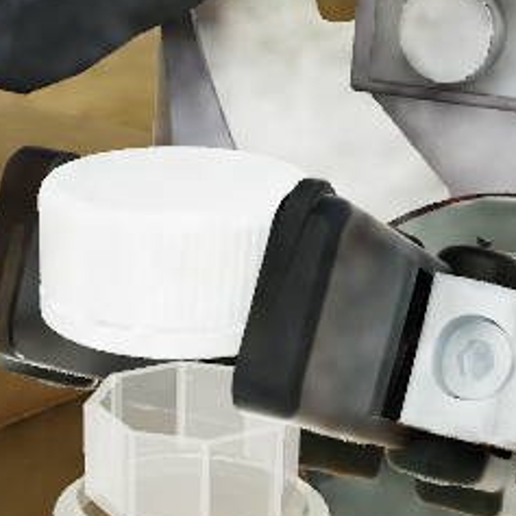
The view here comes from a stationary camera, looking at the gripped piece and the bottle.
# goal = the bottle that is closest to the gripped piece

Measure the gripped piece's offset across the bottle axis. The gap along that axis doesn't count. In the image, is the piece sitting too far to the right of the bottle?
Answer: No
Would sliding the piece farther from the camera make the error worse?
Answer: No
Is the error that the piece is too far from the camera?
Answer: No
